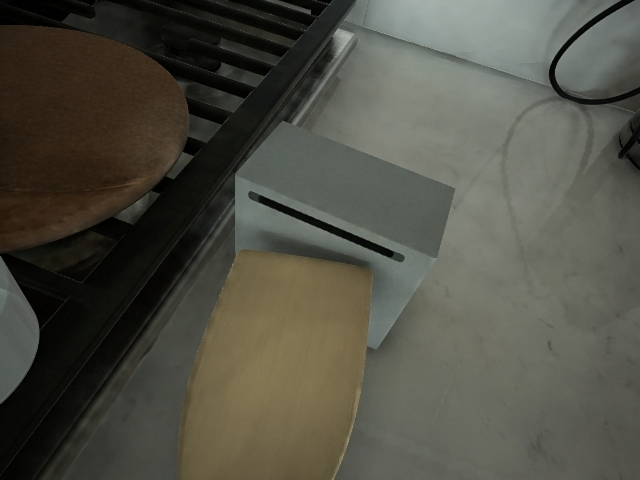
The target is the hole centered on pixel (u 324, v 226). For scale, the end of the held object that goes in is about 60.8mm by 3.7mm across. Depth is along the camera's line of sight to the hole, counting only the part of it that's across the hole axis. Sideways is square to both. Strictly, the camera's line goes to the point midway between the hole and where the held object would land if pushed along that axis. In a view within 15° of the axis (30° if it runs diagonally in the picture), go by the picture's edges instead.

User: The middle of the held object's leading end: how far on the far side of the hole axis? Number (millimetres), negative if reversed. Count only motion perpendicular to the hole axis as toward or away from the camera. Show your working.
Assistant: Leading end at (305, 257), hole at (324, 226)
Gap along the axis ≈ 7.4 mm
Pushed straight in, it lands at (311, 245)
Its miss has a component of 23.1 px to the far side
Scale that way ≈ 1.48 px/mm
Offset = 23.1 / 1.48 = 15.6 mm
=> +15.6

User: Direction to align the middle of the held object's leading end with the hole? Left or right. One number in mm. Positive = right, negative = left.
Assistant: +0.5

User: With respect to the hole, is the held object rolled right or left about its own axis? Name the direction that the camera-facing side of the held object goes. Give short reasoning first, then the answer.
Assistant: Across its leading end, its midline runs from (244, 248) to (368, 266)
Matched to the hole, that would run from (243, 243) to (366, 271)
So it's rolled about 9° left
=> Left

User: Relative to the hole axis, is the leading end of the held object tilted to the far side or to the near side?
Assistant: Near side

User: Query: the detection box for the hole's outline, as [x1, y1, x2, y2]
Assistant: [257, 194, 394, 258]

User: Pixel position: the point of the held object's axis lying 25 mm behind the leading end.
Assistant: (292, 309)

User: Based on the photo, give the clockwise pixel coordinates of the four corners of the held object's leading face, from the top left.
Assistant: (244, 246), (368, 264), (367, 268), (245, 250)

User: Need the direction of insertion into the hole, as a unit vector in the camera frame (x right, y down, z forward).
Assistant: [0.38, -0.68, 0.63]

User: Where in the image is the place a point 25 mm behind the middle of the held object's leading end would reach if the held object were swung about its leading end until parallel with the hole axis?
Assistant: (279, 302)

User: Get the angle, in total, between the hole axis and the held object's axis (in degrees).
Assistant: 14°
